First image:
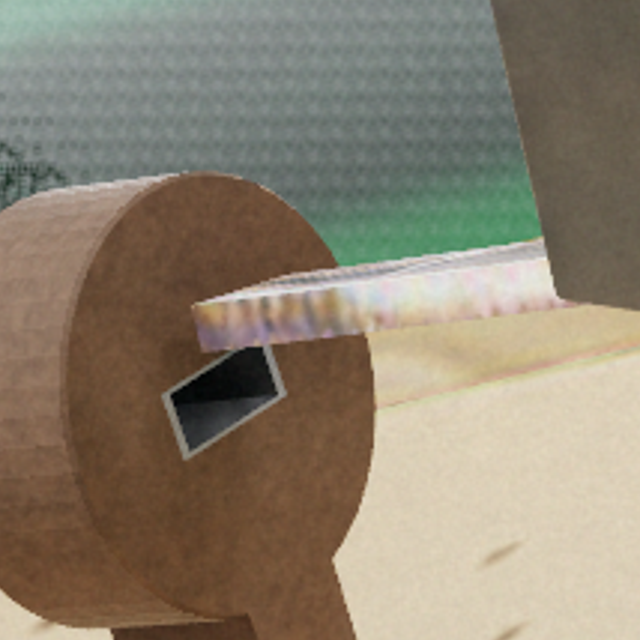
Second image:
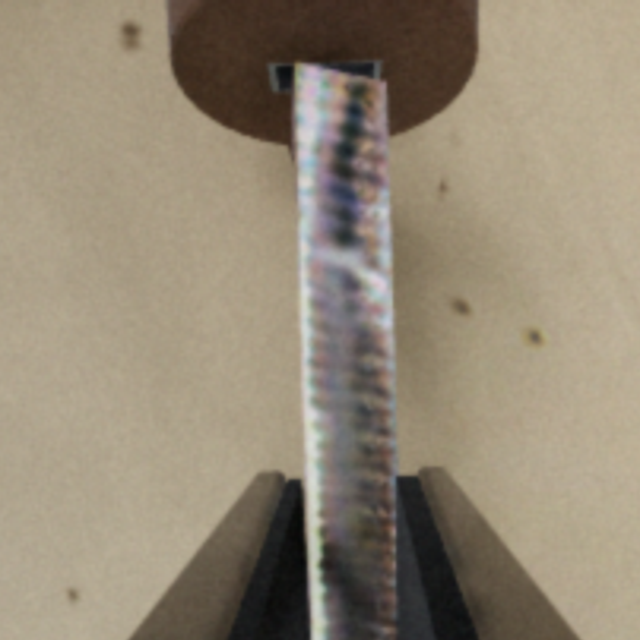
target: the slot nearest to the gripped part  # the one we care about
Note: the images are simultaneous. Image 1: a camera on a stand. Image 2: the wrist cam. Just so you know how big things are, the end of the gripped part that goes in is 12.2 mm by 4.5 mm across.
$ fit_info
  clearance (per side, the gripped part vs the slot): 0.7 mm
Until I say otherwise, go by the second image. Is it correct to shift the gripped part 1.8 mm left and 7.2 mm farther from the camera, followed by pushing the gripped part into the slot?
Not yet. Twist the gripped part 9.6° counterclockwise, as seen from its rear end. Then make that move, and push it straight in.
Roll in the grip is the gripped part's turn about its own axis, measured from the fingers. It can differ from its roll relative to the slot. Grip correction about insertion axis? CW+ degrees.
-11.6°
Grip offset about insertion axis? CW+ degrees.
+11.6°
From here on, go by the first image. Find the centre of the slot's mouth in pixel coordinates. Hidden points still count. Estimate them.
(224,394)
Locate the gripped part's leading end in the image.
(238,314)
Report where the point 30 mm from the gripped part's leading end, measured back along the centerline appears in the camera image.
(471,284)
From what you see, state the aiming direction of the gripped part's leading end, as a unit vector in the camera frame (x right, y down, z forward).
[-0.71, 0.10, 0.70]
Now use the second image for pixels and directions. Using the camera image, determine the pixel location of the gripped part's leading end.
(338,76)
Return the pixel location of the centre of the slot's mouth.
(325,77)
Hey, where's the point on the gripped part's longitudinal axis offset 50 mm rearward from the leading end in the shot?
(347,459)
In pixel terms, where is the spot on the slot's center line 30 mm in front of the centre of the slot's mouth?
(332,299)
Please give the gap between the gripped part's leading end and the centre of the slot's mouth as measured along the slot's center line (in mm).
3.7 mm
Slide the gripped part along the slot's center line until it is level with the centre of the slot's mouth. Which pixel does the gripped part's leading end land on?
(337,44)
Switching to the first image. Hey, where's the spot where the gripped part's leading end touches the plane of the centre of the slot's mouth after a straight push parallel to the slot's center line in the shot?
(210,317)
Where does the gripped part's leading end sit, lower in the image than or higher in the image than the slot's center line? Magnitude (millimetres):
higher, 7.4 mm
